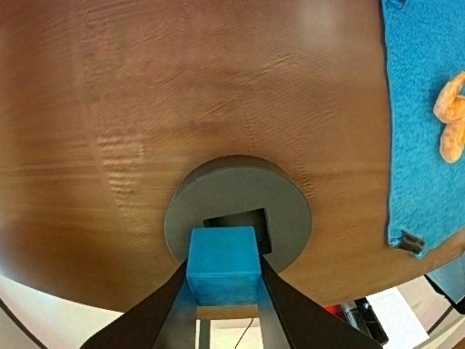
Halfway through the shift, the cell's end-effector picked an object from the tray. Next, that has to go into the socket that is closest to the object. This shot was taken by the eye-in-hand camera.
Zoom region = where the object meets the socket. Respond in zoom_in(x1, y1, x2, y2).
zoom_in(140, 149, 340, 349)
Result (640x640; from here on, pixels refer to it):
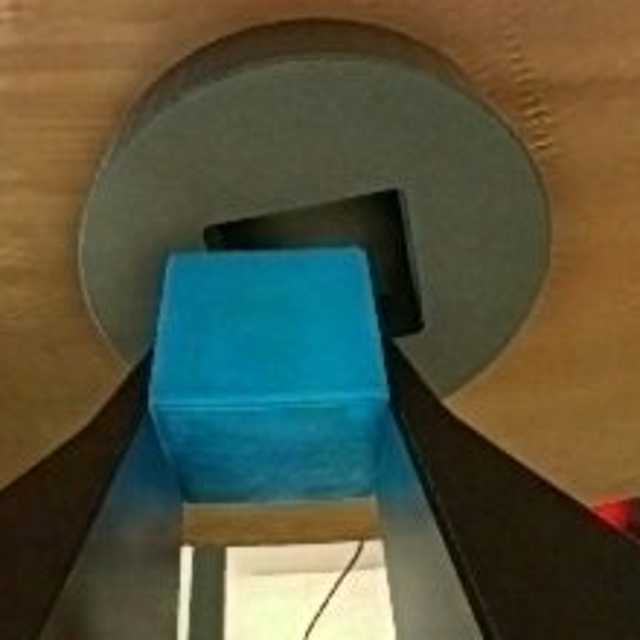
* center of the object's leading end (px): (270, 310)
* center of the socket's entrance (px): (320, 284)
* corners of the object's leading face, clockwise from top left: (167, 248), (366, 242), (359, 360), (189, 365)
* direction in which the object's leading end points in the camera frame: [-0.04, -0.48, 0.88]
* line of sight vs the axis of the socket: 38 degrees
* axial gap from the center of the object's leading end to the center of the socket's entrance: 9.0 mm
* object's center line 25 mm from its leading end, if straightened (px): (273, 426)
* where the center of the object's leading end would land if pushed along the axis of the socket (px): (269, 277)
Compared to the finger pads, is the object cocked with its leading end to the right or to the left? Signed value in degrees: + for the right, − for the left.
0
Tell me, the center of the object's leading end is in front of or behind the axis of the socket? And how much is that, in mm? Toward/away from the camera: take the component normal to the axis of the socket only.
in front, 2.5 mm
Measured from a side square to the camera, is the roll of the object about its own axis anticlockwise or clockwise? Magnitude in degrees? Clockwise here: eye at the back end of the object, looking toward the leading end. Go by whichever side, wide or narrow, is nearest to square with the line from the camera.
anticlockwise, 2 degrees
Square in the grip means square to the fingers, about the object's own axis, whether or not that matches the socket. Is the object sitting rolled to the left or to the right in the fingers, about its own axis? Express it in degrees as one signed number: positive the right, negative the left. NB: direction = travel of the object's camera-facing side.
1
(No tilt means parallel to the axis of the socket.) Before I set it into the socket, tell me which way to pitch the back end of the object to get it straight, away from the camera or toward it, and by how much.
Toward the camera by 7°
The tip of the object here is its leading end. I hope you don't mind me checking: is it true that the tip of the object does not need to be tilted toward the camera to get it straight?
Yes
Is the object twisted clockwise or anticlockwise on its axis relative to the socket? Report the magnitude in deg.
clockwise, 10 degrees
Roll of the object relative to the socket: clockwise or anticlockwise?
clockwise
